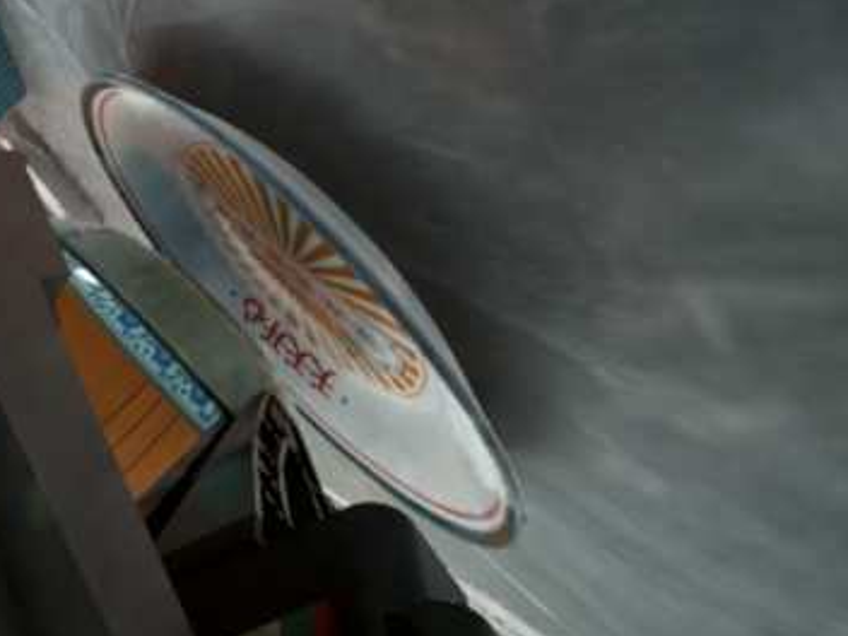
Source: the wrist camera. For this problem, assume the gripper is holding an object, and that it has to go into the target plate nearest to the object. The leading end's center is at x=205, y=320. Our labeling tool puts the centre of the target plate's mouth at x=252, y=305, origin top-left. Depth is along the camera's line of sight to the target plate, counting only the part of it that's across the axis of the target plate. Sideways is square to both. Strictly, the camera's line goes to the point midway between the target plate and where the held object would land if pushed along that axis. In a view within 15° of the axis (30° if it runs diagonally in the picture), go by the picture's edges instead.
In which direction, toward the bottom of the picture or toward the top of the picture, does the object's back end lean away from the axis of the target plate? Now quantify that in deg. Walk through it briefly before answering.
Leading end at x=205, y=320
20 mm back along its center line: x=166, y=362
If it were straight, that would be at x=164, y=360
The difference has a component of 3.2 px toward the bottom of the picture
At about 2.88 px/mm, that's 3.2 / 2.88 = 1.1 mm
Its back end leans asin(1.1 / 20) = 3° that way, so its leading end points toward the top of the picture
Answer: down, 3°
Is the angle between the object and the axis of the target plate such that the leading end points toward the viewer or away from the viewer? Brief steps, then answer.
If it were straight, the object would be seen about 82° from end-on
It's seen about 80° from end-on
Its back end leans 82 - 80 = 2° toward the viewer, so its leading end points away from the viewer
Answer: away
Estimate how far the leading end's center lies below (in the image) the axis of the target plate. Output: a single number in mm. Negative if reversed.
-7.6
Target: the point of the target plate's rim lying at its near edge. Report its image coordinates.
x=325, y=244
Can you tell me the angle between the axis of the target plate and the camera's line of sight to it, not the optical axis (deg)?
78°
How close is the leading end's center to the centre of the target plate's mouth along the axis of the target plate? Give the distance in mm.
9.6 mm
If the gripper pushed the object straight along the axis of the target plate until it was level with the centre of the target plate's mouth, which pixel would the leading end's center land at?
x=224, y=301
